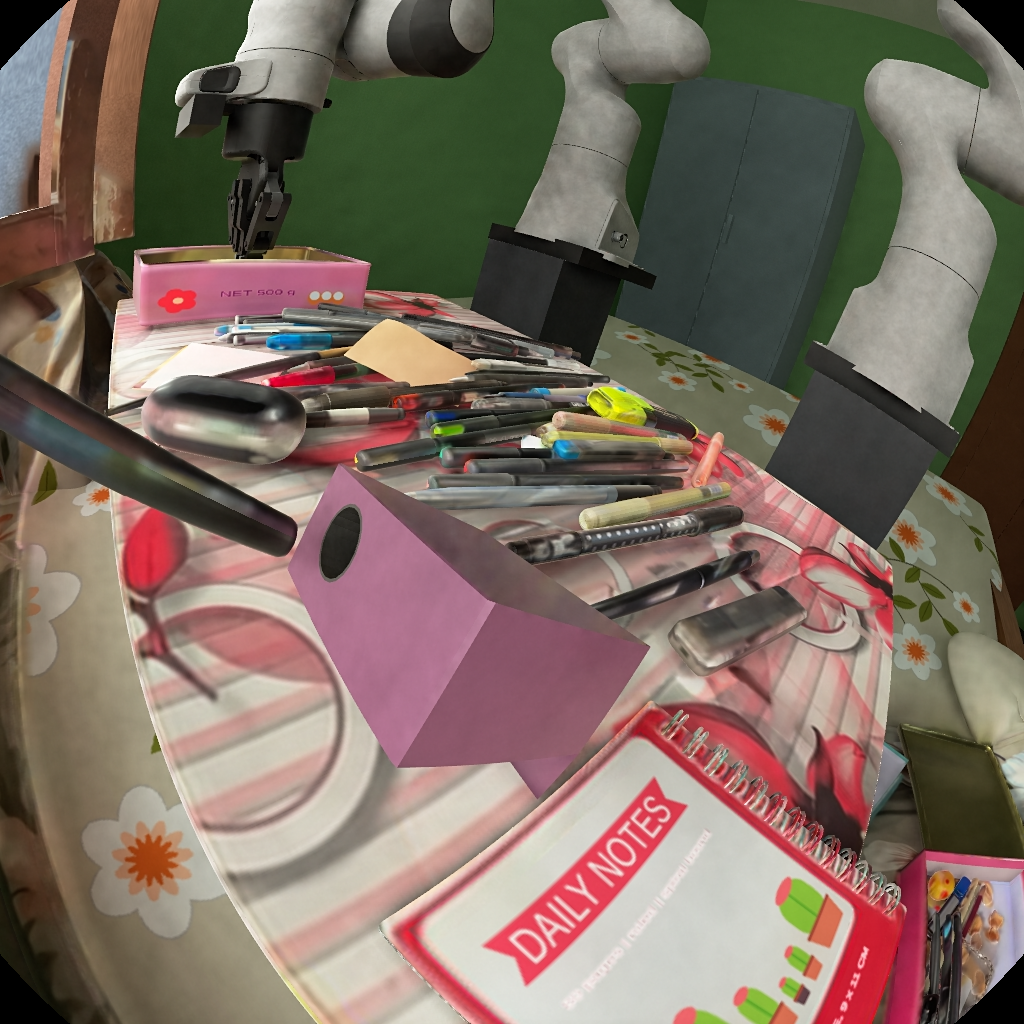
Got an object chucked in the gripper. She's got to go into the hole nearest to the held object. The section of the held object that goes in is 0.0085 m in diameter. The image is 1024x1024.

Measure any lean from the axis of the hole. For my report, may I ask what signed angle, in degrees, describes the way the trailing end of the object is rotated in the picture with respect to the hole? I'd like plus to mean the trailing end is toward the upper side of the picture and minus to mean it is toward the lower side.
+3.0°
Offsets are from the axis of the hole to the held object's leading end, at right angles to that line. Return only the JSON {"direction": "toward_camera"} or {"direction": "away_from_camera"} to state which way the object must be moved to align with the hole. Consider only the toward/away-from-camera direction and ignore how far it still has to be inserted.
{"direction": "toward_camera"}
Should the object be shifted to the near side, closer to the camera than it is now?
Yes
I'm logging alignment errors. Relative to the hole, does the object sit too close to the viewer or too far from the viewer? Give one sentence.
It sits too far from the viewer.
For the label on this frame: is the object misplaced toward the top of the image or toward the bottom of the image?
Bottom
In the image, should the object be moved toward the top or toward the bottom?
Top
